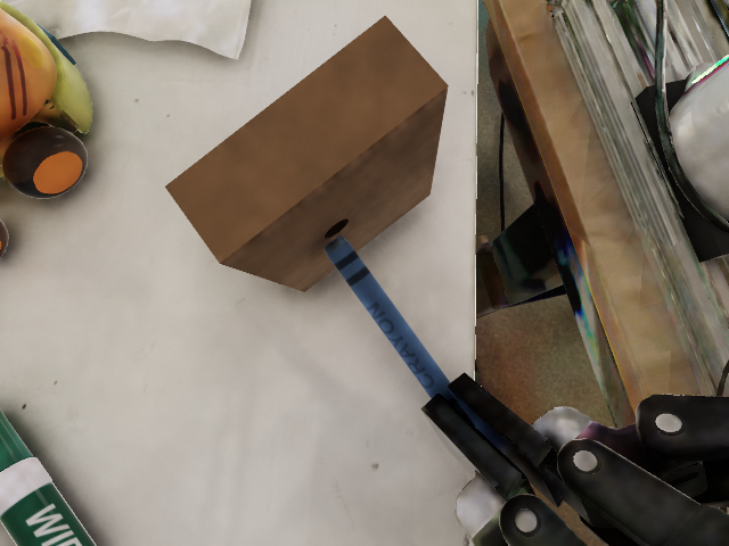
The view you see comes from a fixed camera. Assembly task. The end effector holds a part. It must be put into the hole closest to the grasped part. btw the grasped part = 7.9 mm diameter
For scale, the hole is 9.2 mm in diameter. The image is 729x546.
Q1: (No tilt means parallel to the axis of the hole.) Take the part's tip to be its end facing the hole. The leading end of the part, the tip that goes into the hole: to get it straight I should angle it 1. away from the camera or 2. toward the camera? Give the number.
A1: 1
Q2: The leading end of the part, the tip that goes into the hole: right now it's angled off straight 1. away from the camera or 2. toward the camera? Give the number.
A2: 2
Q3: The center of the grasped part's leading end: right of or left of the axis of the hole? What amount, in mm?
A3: 3.4 mm left
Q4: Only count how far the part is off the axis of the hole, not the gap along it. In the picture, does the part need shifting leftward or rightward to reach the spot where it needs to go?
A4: It needs shifting rightward.
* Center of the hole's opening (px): (336, 228)
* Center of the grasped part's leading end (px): (332, 241)
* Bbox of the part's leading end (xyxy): [322, 234, 342, 248]
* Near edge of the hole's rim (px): (334, 225)
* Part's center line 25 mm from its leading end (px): (380, 307)
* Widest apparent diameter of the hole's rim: 30 px
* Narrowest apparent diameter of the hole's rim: 8 px
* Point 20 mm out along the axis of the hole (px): (376, 279)
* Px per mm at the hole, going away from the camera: 0.9
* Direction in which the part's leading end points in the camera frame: [-0.58, -0.81, -0.05]
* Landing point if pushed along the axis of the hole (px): (327, 235)
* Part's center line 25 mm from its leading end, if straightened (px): (382, 305)
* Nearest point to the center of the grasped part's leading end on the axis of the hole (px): (341, 234)
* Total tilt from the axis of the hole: 12°
